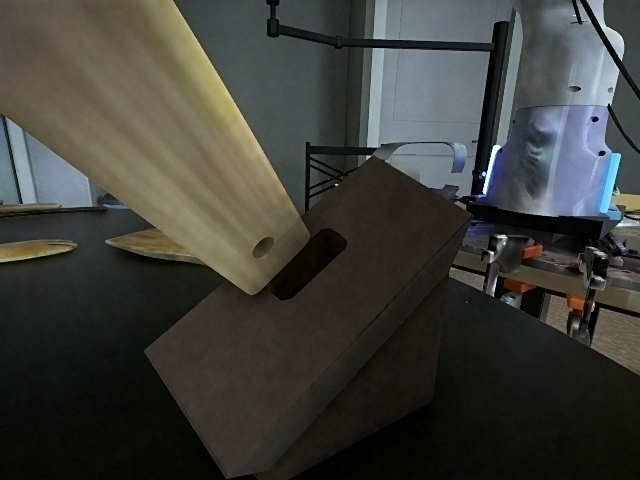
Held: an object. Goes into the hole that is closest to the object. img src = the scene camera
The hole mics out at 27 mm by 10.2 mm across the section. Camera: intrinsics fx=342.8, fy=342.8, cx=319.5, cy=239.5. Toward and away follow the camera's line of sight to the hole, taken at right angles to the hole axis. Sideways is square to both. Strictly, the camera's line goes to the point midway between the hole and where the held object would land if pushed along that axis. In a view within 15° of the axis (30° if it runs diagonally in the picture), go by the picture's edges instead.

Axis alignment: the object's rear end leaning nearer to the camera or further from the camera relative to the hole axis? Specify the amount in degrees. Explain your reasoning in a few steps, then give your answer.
Leading end at (278, 261)
50 mm back along its center line: (173, 154)
If it were straight, that would be at (209, 120)
The difference has a component of 15.7 px nearer to the camera
At about 3.94 px/mm, that's 15.7 / 3.94 = 4.0 mm
Its rear end leans asin(4.0 / 50) = 5° that way, so its leading end points further from the camera
Answer: nearer, 5°
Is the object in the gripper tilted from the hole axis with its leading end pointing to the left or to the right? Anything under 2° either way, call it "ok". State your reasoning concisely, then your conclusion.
Leading end at (278, 261)
50 mm back along its center line: (173, 154)
If it were straight, that would be at (209, 120)
The difference has a component of 44.9 px to the left
At about 6.3 px/mm, that's 44.9 / 6.3 = 7.1 mm
Its rear end leans asin(7.1 / 50) = 8° that way, so its leading end points to the right
Answer: right
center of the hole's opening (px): (307, 262)
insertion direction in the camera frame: [0.12, 0.52, 0.85]
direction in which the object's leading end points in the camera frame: [0.22, 0.39, 0.89]
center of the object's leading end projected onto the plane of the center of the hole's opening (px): (280, 265)
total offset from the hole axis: 8.0 mm
